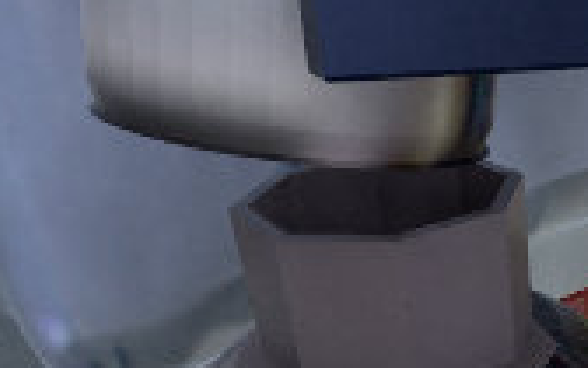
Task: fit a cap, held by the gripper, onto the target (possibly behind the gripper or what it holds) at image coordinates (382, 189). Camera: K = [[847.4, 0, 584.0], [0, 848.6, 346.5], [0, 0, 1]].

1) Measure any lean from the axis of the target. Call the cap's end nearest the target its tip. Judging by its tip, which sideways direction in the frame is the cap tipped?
Left

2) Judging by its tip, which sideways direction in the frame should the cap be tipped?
Right

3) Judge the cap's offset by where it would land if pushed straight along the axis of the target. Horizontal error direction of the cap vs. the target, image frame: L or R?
L

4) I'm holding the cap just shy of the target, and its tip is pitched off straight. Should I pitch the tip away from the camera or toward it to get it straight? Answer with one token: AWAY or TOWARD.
AWAY

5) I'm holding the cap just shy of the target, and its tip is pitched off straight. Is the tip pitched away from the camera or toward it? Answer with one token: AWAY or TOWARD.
TOWARD

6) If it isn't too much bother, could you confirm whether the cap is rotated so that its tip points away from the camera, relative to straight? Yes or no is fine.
No
